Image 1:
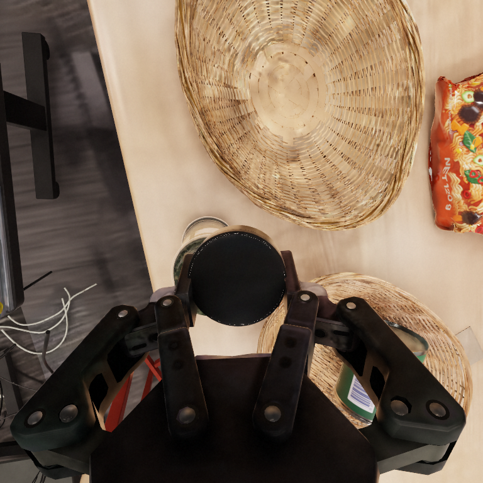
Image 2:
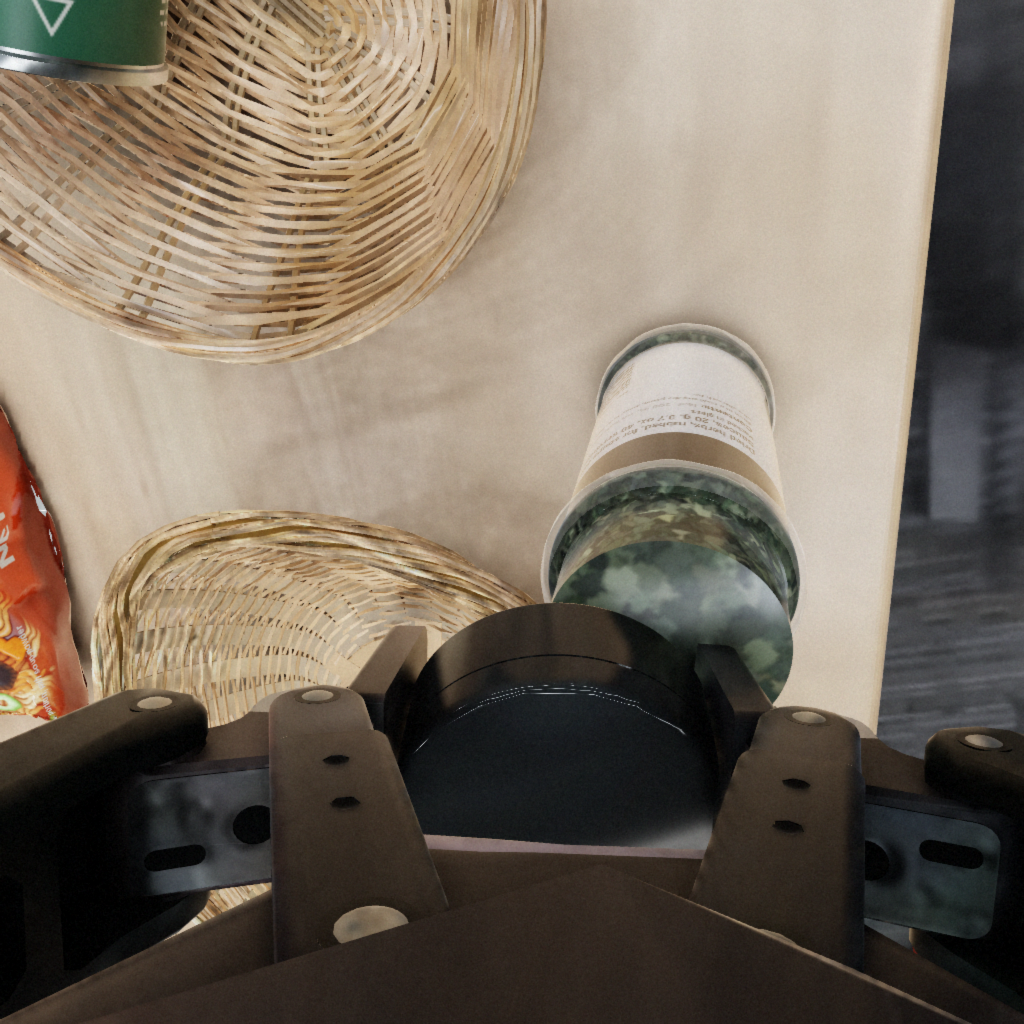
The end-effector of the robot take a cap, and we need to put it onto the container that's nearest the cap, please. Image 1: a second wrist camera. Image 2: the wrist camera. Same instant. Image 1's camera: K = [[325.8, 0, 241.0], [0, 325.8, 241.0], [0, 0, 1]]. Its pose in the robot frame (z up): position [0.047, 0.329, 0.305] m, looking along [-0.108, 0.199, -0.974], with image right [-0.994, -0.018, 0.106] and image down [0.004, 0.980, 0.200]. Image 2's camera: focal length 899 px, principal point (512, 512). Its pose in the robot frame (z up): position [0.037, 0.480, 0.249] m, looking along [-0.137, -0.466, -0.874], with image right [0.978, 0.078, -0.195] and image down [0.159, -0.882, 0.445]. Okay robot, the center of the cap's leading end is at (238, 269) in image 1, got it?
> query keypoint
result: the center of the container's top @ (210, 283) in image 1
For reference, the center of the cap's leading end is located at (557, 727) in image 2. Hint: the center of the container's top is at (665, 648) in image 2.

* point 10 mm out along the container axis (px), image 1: (210, 288)
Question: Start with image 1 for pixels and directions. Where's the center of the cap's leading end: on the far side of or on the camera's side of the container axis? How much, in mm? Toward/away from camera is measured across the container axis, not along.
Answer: camera's side, 8.5 mm
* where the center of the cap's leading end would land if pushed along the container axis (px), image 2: (567, 685)
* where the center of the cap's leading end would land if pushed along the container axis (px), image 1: (236, 263)
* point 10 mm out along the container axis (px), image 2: (662, 685)
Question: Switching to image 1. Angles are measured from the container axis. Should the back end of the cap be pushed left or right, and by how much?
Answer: Right, 8.6°
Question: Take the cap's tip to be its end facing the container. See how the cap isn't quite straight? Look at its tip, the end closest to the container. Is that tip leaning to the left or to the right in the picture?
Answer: Right
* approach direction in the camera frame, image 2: [0.19, -0.44, 0.87]
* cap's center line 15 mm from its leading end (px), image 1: (237, 278)
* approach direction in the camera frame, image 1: [-0.11, -0.20, 0.97]
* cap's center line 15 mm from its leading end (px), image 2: (557, 794)
